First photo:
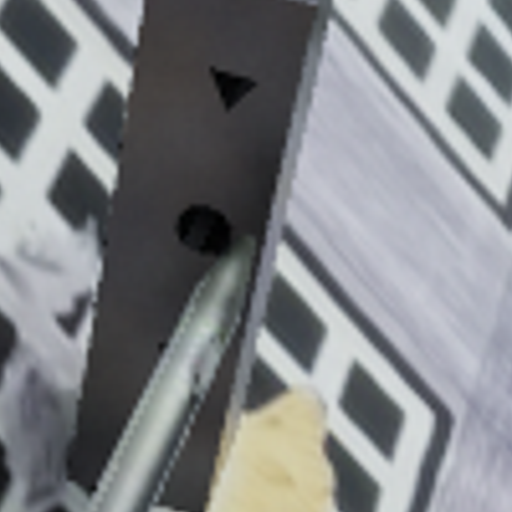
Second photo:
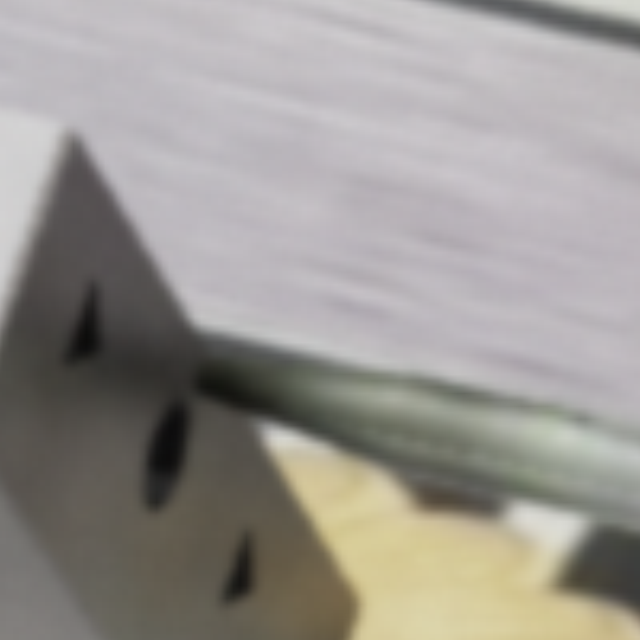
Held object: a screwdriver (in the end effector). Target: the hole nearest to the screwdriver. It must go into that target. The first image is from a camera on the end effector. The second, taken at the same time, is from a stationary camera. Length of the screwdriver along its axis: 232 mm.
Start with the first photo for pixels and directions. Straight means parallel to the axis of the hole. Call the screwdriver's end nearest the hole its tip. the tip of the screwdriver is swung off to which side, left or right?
right
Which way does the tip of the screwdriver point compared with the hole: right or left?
Right
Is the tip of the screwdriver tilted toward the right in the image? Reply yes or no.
yes
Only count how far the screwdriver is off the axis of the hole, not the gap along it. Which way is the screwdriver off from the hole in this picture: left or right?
right
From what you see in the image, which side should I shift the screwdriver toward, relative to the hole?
The left
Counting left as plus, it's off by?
-5.4 mm
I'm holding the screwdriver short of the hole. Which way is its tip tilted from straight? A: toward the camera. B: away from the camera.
B
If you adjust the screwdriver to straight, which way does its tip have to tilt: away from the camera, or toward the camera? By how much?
Toward the camera, 6 degrees
